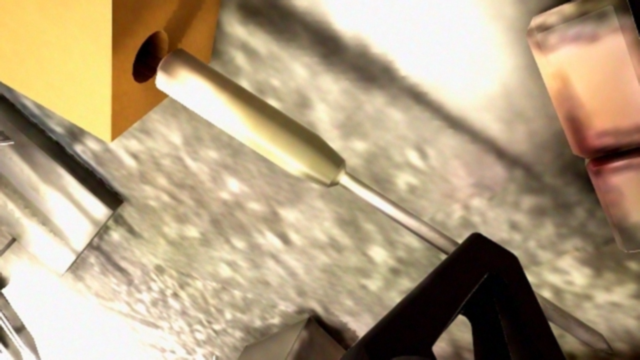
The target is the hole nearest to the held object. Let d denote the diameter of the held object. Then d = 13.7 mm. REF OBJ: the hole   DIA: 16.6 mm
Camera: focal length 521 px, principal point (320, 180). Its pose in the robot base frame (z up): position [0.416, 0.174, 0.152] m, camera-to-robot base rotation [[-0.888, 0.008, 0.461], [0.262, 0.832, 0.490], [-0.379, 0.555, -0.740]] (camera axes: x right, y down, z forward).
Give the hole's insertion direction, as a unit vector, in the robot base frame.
[0.81, -0.59, 0.00]
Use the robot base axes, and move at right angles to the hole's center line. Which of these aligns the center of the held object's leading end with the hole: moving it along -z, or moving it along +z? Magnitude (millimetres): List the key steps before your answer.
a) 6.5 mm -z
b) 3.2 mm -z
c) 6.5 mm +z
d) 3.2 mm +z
Move toward the bottom of the picture ≈ 0.0 mm, along [0.46, 0.62, 0.63]
Move to the far side ≈ -4.1 mm, along [0.37, 0.51, -0.77]
z: 0.0 × 0.63 + -4.1 × -0.77 = 3.2 mm
So: d
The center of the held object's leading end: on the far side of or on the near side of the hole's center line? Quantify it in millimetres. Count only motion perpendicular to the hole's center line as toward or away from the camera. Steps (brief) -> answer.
Leading end at (165, 65), hole at (150, 57)
Gap along the axis ≈ 3.0 mm
Pushed straight in, it lands at (156, 60)
Its miss has a component of 6.6 px to the far side
Scale that way ≈ 1.6 px/mm
Offset = 6.6 / 1.6 = 4.1 mm
So: 4.1 mm to the far side
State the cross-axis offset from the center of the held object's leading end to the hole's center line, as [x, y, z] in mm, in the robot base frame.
[-1.5, -2.1, 3.2]
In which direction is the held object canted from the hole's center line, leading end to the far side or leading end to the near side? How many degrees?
0°
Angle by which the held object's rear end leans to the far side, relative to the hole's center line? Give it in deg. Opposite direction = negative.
0
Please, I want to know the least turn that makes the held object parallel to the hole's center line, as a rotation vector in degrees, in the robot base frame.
[-1, -2, 3]
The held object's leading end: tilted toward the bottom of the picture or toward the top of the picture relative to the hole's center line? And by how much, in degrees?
4° up
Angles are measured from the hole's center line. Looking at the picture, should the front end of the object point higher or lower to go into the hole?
lower
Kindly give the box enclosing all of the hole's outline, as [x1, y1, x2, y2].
[132, 30, 168, 83]
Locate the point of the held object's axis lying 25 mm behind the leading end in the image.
(234, 109)
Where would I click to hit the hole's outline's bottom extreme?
(137, 83)
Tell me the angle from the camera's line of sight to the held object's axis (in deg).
66
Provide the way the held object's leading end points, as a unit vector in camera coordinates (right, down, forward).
[-0.84, -0.54, 0.07]
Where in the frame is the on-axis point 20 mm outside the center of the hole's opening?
(209, 89)
